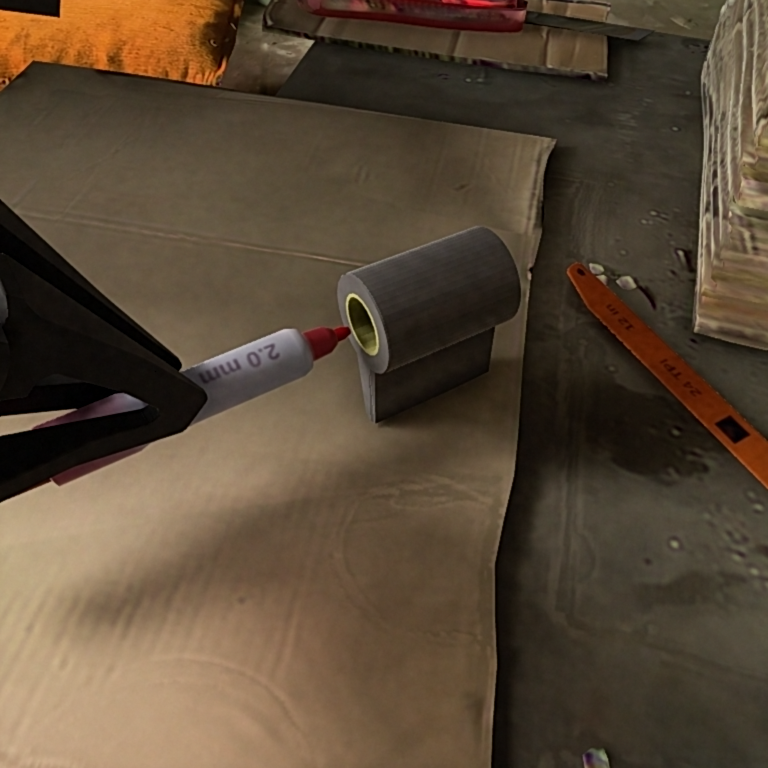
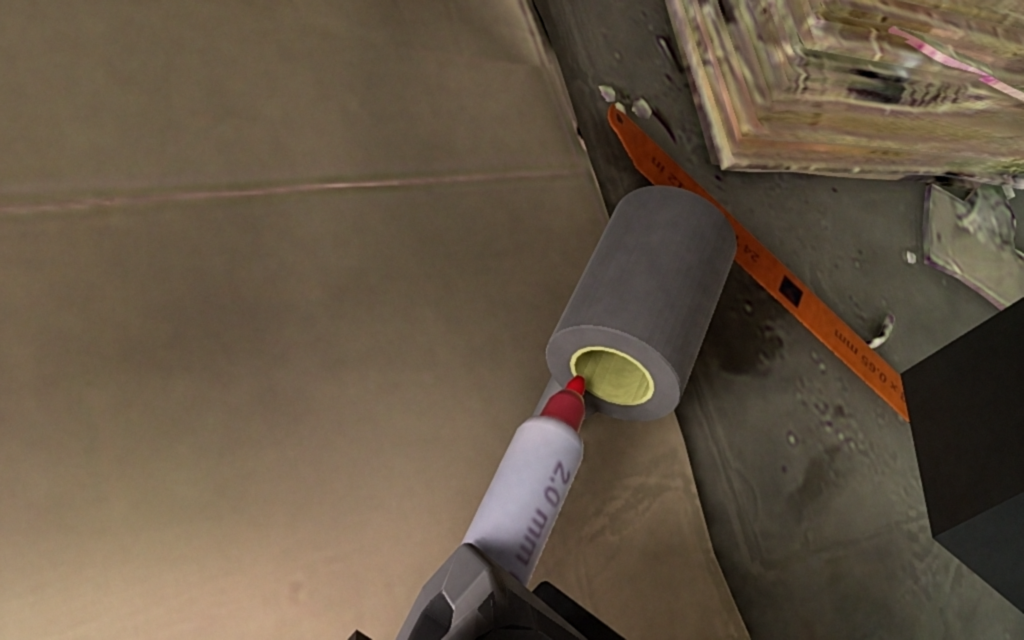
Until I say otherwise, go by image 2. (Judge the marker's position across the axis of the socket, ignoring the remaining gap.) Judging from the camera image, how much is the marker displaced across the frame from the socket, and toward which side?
6.5 mm toward the left
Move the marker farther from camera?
No
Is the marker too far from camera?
Yes
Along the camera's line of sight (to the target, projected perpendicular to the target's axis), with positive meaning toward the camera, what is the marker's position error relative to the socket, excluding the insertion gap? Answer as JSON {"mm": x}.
{"mm": -3.2}
